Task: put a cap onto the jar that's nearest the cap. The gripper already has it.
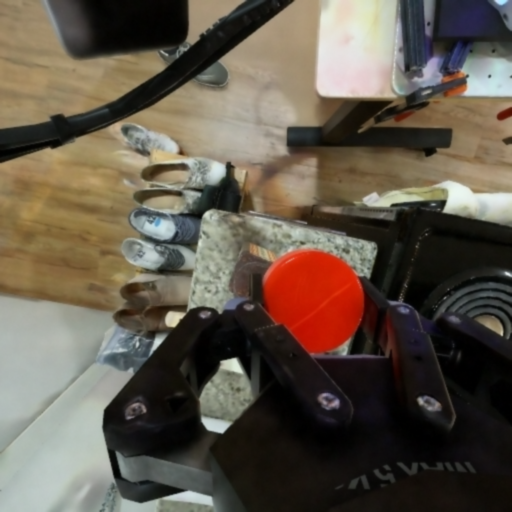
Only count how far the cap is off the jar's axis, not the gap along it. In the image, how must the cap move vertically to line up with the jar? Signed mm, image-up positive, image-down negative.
-36.0 mm
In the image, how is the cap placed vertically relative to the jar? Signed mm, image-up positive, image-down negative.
+36.0 mm
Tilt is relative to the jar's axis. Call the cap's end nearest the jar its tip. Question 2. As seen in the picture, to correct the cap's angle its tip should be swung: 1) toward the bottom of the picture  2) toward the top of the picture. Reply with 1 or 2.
2
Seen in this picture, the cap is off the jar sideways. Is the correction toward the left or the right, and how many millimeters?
Toward the left, 29.6 mm
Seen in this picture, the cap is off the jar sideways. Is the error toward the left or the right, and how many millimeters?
Toward the right, 29.6 mm
